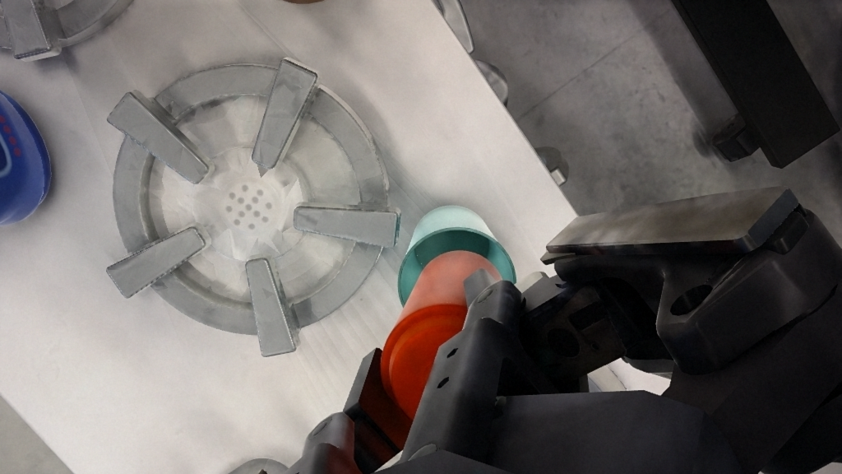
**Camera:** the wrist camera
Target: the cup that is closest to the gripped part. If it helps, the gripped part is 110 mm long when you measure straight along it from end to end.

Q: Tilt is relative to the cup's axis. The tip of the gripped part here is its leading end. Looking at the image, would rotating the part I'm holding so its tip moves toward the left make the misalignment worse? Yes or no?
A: No
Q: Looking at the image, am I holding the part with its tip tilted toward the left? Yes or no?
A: No
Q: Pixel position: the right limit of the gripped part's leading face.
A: (504, 288)
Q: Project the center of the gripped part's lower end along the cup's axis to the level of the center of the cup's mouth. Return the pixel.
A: (459, 284)
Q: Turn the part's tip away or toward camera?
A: toward
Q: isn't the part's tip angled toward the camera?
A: no
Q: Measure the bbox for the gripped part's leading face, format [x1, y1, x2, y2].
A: [416, 249, 504, 336]
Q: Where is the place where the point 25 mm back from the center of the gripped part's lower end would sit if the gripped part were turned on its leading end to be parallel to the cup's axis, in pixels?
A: (463, 316)
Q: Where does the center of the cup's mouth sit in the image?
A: (457, 285)
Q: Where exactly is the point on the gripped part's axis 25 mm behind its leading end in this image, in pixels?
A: (457, 310)
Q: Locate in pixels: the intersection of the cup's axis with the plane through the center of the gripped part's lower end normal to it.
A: (458, 294)
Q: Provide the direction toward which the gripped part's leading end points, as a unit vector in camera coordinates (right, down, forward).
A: [0.10, -0.15, 0.98]
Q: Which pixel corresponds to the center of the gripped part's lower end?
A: (460, 293)
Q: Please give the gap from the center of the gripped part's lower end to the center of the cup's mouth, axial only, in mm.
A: 11.0
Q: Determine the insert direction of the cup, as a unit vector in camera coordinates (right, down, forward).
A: [0.01, -0.23, 0.97]
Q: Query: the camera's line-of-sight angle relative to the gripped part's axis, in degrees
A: 13.6
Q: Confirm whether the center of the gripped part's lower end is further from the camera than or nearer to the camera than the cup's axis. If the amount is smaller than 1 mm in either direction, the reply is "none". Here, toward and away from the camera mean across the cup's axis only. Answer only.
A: none
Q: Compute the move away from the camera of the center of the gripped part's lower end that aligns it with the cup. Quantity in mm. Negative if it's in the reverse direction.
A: 0.1
